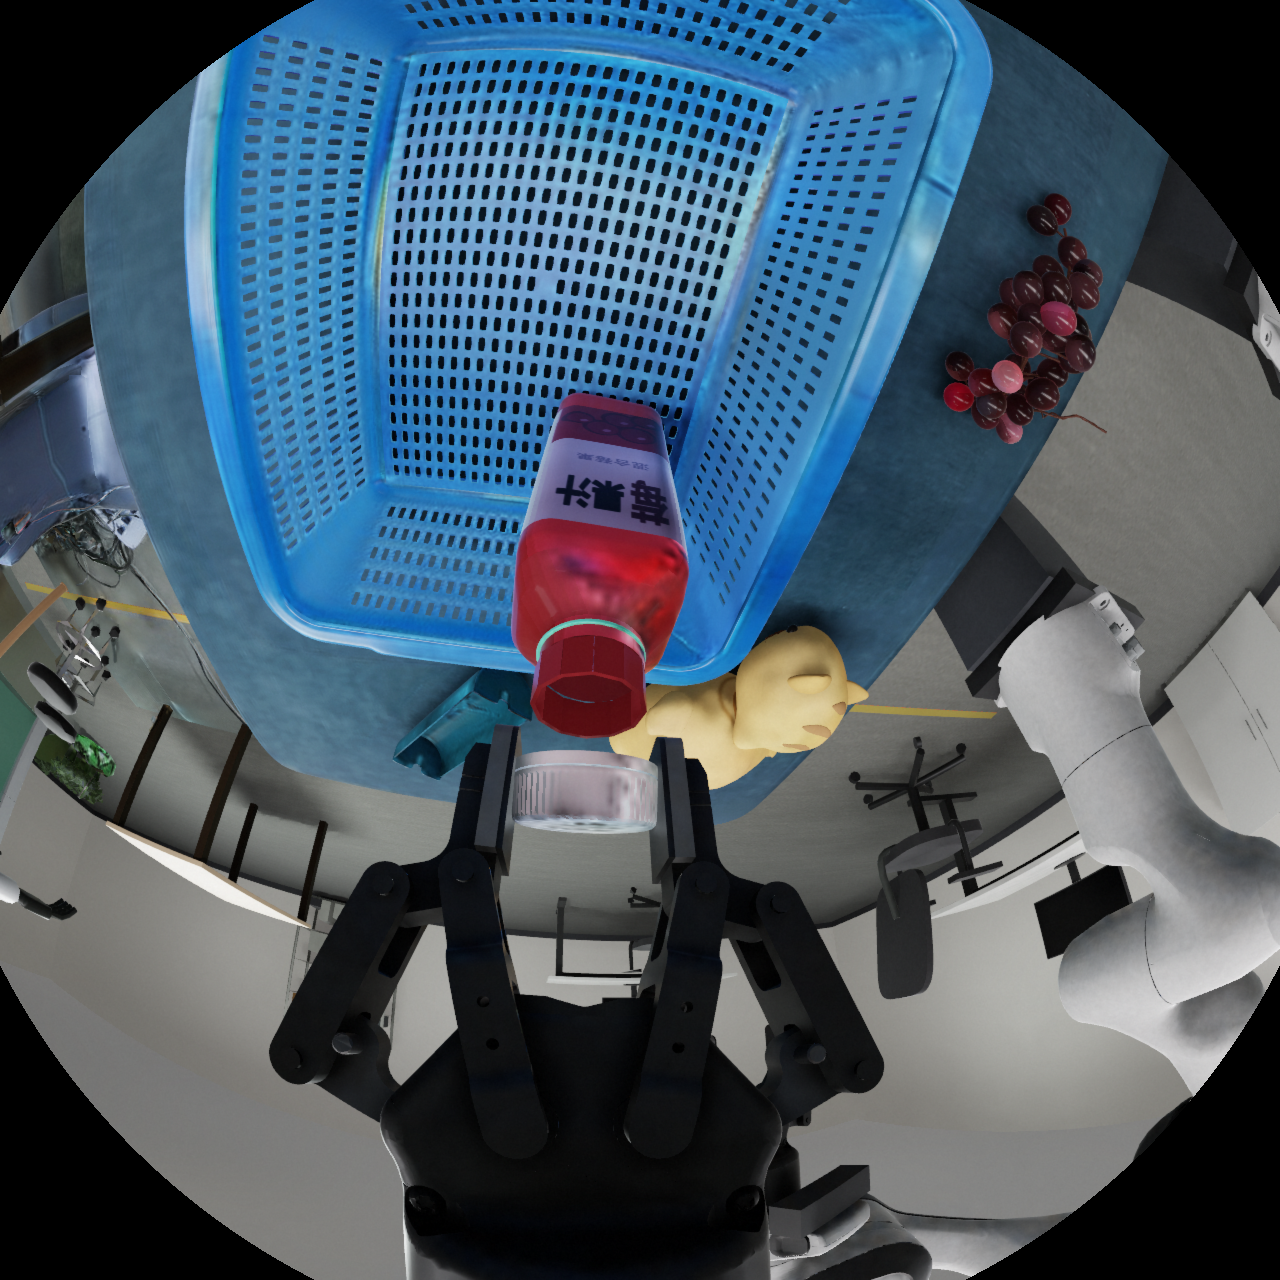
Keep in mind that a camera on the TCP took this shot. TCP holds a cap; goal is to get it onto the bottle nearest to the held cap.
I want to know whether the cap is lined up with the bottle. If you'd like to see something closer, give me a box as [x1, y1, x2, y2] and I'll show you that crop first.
[410, 650, 700, 940]
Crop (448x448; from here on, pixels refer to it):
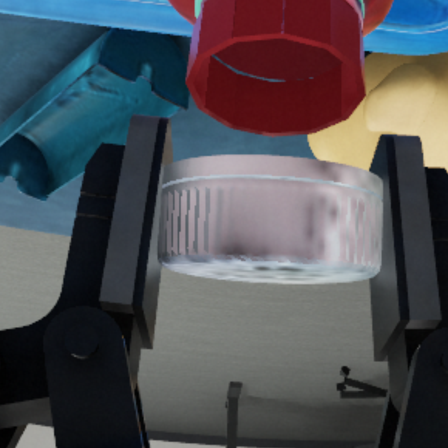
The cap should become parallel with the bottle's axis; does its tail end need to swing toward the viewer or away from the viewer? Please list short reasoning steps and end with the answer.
Leading end at (271, 182)
10 mm back along its center line: (269, 236)
If it were straight, that would be at (270, 232)
The difference has a component of 6.1 px away from the viewer
At about 2.28 px/mm, that's 6.1 / 2.28 = 2.7 mm
Its tail end leans asin(2.7 / 10) = 16° that way, so its leading end points toward the viewer
Answer: toward
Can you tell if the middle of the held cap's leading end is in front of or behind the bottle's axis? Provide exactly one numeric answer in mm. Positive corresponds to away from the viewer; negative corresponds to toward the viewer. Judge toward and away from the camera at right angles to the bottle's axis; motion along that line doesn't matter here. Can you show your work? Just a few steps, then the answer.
Leading end at (271, 182), bottle at (275, 89)
Gap along the axis ≈ 17.7 mm
Pushed straight on, it lands at (275, 101)
Its miss has a component of 11.9 px away from the viewer
Scale that way ≈ 2.94 px/mm
Offset = 11.9 / 2.94 = 4.0 mm
Answer: 4.0
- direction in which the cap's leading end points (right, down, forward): [0.01, -0.89, 0.46]
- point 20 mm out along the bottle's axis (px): (272, 183)
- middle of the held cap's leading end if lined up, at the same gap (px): (272, 171)
